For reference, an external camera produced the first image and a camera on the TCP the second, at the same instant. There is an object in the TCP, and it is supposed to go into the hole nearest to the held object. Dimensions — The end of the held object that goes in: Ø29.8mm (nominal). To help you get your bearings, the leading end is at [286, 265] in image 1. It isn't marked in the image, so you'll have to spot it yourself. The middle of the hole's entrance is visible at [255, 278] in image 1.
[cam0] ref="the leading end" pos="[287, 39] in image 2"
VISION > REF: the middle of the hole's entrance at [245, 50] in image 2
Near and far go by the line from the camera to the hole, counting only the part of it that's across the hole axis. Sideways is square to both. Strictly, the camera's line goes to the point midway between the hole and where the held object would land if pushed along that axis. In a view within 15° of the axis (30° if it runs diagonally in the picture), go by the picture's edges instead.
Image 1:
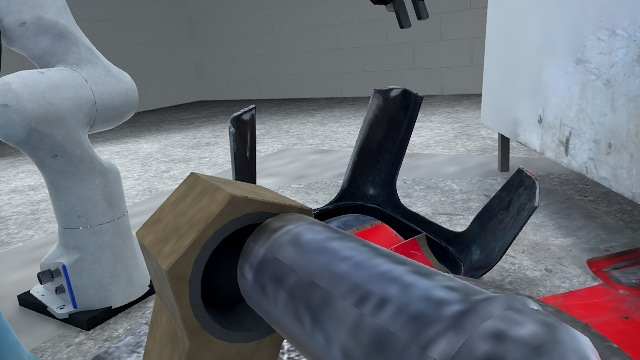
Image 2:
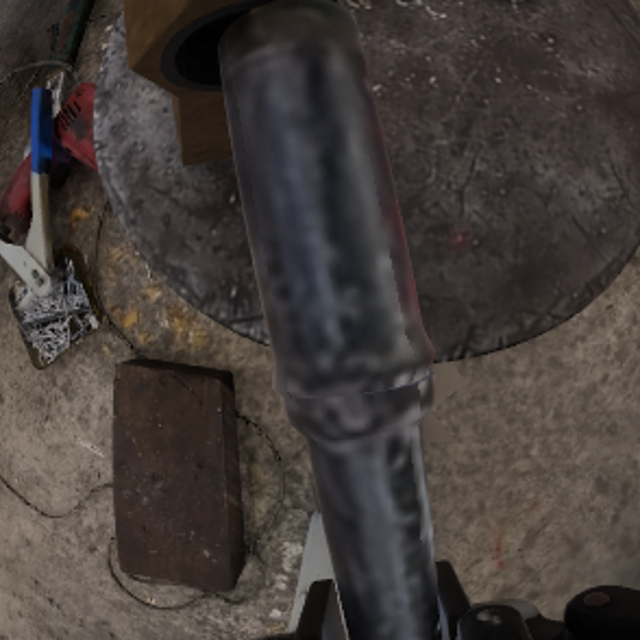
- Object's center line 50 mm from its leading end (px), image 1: [402, 338]
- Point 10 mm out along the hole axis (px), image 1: [271, 291]
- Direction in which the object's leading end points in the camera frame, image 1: [-0.51, -0.14, 0.85]
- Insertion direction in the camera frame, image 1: [-0.52, -0.18, 0.83]
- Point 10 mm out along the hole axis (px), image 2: [253, 87]
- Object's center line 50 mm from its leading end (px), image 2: [333, 255]
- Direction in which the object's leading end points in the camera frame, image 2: [-0.20, -0.95, -0.23]
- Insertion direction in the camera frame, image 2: [-0.22, -0.94, -0.27]
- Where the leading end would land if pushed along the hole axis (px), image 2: [286, 35]
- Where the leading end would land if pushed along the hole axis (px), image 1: [284, 263]

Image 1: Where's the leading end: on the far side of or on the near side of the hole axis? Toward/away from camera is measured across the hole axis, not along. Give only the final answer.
Far side

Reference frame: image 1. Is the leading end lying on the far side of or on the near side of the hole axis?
Far side

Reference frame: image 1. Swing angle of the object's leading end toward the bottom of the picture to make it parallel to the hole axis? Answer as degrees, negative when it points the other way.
-1

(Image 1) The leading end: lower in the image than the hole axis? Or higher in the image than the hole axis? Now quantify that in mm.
Higher, 8.0 mm

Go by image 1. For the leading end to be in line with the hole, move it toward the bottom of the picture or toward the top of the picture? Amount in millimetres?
Down, 8.0 mm

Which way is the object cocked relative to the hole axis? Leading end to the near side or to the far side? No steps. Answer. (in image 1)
Far side

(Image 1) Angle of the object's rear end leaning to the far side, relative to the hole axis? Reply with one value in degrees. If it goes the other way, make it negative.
-2

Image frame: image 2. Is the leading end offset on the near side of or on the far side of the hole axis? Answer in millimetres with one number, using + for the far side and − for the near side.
-2.4

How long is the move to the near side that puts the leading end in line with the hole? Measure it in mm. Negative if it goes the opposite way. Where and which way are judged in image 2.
-2.4
